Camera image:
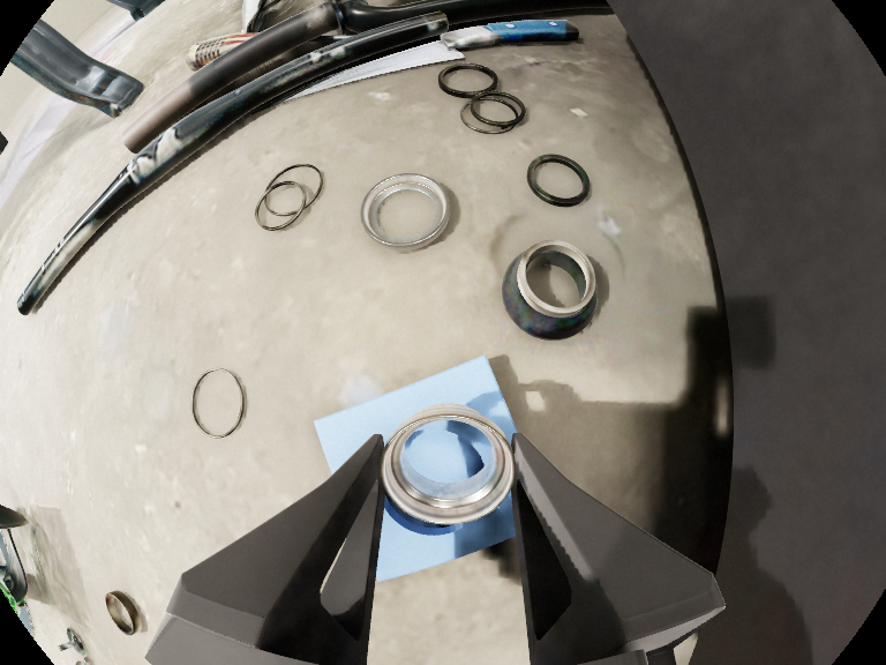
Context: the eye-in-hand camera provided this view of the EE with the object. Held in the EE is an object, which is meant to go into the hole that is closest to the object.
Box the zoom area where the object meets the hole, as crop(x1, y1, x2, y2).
crop(260, 280, 610, 630)
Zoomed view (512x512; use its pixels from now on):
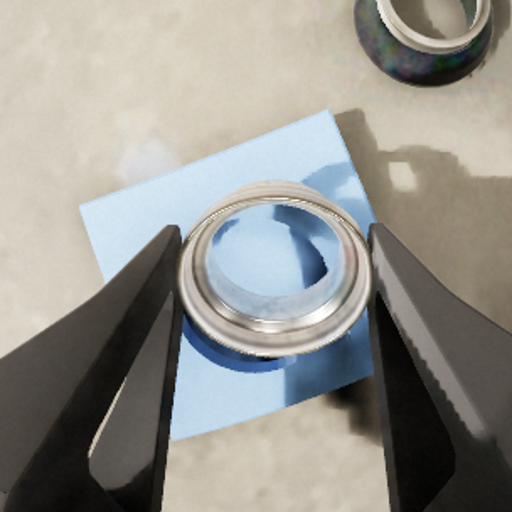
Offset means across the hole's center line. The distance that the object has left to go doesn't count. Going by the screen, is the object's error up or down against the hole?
The error is up on the screen.
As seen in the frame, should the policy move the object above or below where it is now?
Below
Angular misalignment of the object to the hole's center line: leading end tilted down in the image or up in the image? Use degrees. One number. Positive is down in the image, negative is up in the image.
-26
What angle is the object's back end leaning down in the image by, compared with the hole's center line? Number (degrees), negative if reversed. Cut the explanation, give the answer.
+26
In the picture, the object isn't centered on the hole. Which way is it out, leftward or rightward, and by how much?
Rightward, 6.8 mm
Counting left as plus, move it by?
6.8 mm
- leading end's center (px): (275, 243)
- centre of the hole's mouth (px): (251, 297)
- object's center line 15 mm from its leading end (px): (274, 278)
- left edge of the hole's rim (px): (171, 294)
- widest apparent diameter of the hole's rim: 162 px
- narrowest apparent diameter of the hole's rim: 155 px
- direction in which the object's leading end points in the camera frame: [0.02, -0.20, 0.98]
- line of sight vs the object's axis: 30 degrees
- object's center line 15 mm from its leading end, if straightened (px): (274, 248)
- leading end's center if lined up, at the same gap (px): (246, 310)
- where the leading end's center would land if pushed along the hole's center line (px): (276, 238)
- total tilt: 26 degrees
